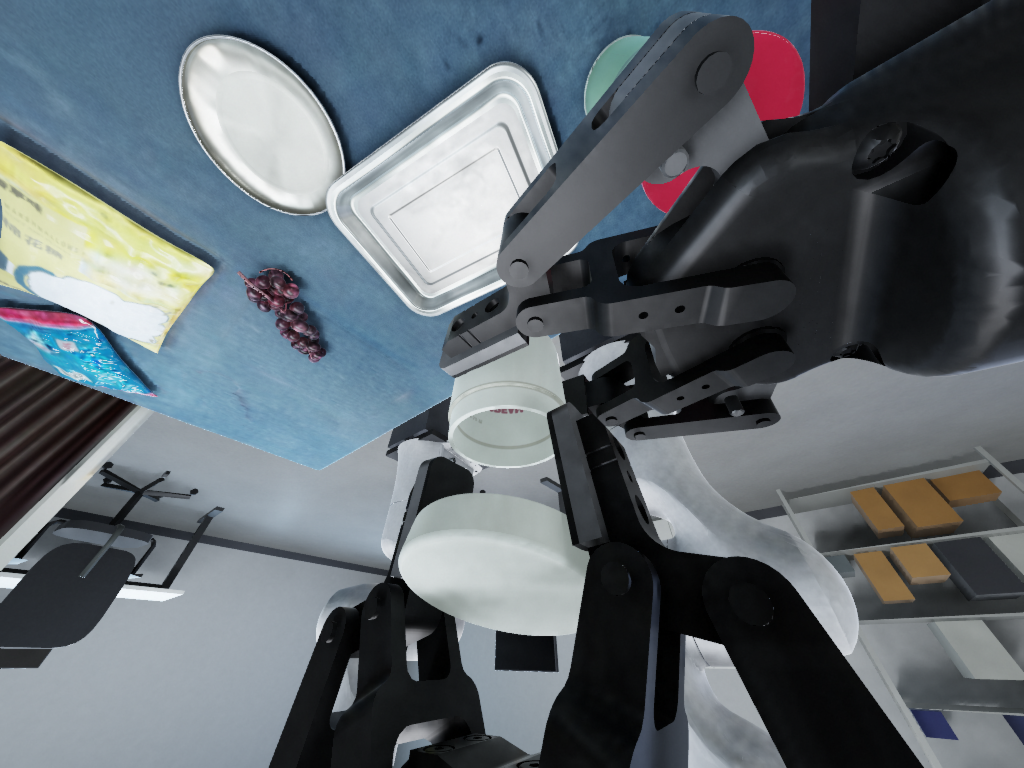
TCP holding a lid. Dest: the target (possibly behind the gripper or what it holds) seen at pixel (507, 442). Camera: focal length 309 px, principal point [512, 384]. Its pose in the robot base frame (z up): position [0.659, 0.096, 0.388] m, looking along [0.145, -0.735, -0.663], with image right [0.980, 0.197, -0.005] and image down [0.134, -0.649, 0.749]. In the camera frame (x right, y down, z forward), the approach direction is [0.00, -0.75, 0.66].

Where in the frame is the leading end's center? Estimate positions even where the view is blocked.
[506, 552]

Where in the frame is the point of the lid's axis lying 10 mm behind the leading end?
[499, 593]

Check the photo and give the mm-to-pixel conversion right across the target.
2.6

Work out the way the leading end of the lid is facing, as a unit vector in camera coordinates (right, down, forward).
[0.16, -0.57, 0.80]

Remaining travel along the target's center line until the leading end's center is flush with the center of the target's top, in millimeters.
40 mm

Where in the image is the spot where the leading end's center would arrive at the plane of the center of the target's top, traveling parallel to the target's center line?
[508, 430]

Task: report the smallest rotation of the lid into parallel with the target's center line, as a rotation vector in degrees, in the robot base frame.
[11, 12, 0]

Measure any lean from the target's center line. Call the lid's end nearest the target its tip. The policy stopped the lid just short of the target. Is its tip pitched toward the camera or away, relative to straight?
Its tip is pitched away from the camera.

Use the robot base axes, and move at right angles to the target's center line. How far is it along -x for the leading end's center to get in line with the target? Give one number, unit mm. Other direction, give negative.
-1

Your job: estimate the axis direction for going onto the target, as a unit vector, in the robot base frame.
[0.00, 0.00, -1.00]

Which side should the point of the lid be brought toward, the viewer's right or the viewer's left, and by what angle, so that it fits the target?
The viewer's left, 9°

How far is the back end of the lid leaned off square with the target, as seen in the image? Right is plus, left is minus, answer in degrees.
-9°

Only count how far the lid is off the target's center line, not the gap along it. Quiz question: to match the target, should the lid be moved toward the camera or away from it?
Away from it

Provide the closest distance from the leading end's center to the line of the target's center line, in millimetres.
8
